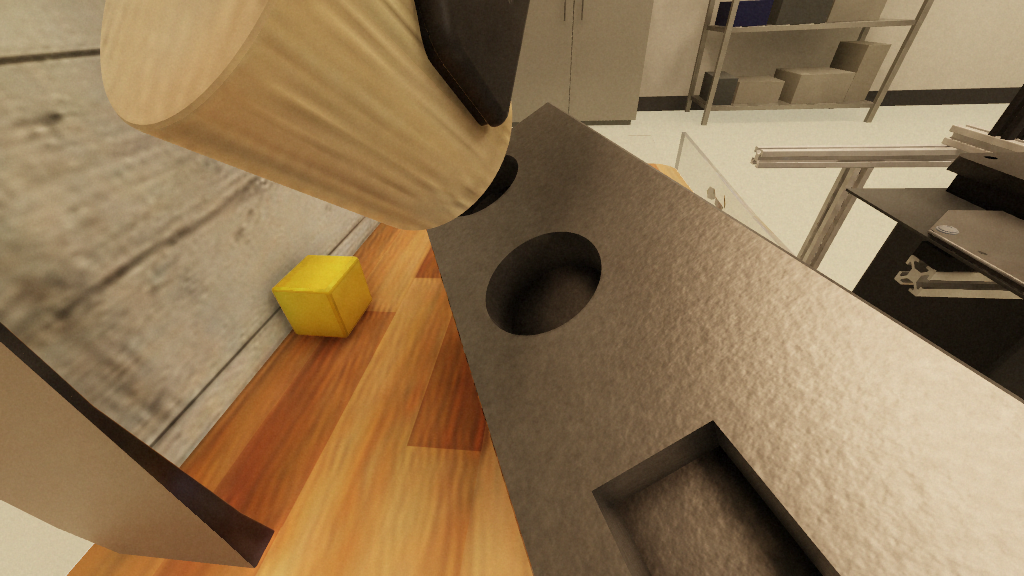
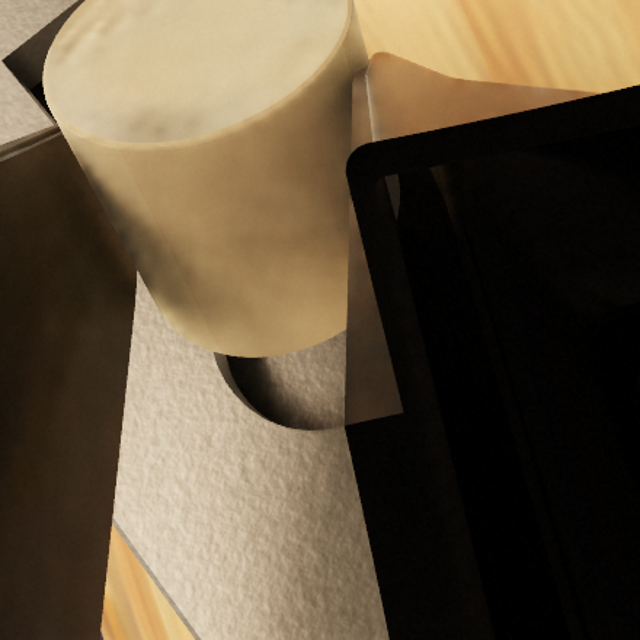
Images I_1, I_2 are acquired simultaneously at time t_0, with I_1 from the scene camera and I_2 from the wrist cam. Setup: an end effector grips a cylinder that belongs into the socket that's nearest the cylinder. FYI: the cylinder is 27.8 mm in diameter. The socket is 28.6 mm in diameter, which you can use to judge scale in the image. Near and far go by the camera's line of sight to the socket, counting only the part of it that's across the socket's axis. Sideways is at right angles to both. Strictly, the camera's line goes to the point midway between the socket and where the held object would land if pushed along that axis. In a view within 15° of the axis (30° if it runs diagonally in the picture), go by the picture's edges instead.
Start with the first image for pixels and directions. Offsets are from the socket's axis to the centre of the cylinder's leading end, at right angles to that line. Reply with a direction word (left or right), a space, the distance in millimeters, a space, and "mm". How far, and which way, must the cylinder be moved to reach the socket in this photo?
right 1 mm
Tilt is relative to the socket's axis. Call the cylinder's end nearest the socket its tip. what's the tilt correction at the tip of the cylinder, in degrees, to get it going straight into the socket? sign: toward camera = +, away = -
+26.7°
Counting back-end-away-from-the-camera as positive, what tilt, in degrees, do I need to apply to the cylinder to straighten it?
26.7 degrees
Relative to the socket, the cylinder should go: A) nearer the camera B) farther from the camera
B
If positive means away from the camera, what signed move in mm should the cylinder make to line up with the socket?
+2 mm
